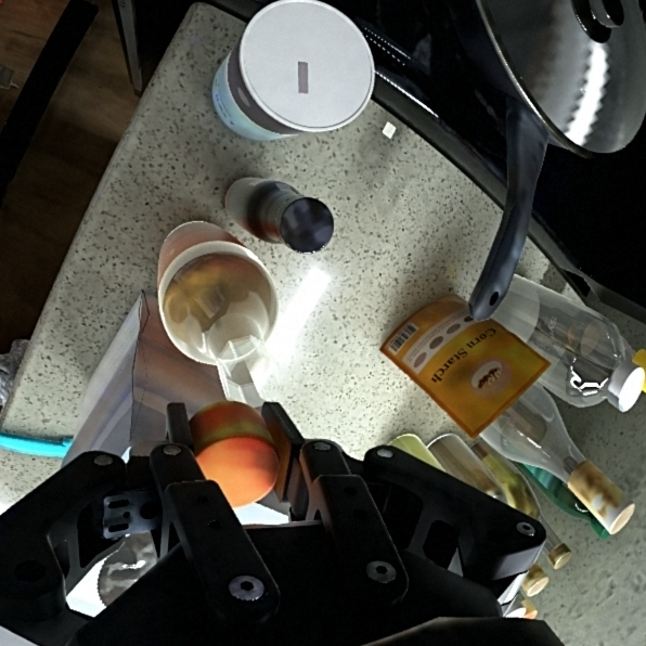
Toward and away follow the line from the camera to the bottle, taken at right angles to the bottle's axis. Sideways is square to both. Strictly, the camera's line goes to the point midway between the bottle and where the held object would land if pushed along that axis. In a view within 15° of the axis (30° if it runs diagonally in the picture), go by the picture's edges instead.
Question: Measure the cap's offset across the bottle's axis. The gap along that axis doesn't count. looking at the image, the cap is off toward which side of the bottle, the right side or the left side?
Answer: the left side
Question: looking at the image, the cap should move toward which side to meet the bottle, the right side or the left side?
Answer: the right side
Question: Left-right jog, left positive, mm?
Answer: -17 mm
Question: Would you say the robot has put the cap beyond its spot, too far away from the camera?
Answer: Yes
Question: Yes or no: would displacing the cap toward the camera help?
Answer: Yes
